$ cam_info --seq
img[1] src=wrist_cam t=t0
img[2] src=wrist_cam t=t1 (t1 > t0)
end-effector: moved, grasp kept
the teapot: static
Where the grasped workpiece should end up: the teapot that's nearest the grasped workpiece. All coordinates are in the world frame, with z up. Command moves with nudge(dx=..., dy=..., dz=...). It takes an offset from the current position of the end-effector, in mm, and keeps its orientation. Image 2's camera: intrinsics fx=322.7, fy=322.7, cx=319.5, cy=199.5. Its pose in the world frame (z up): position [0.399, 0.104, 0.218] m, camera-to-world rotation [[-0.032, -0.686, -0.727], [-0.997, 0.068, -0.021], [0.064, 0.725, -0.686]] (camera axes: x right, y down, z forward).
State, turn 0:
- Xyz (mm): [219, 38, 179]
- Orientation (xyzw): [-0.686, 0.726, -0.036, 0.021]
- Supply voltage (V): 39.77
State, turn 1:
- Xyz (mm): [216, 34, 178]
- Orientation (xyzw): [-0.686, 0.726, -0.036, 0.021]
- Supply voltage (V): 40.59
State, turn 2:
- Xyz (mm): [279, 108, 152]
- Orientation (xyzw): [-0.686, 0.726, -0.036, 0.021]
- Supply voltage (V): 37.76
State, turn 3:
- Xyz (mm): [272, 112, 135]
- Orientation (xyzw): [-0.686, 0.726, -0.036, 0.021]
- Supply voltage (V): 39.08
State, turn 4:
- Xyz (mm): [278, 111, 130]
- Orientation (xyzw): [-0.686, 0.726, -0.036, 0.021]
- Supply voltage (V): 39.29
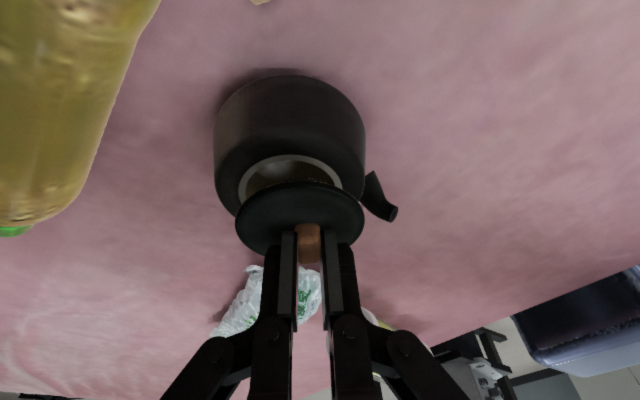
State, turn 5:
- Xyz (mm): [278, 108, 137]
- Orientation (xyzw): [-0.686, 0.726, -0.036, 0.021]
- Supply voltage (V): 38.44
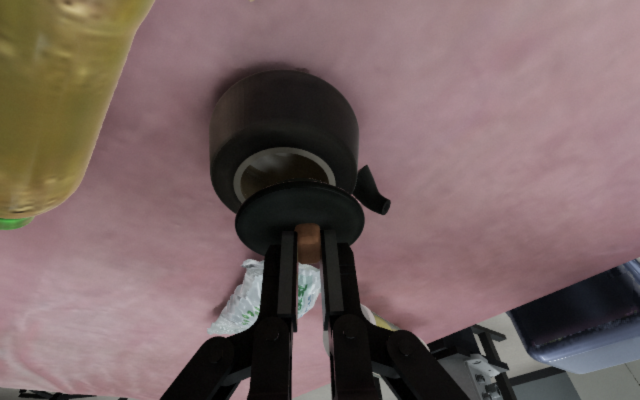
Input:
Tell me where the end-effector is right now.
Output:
[278, 108, 137]

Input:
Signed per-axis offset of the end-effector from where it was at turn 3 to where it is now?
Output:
[6, -4, 2]

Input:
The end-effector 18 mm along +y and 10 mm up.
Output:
nudge(dx=0, dy=18, dz=10)
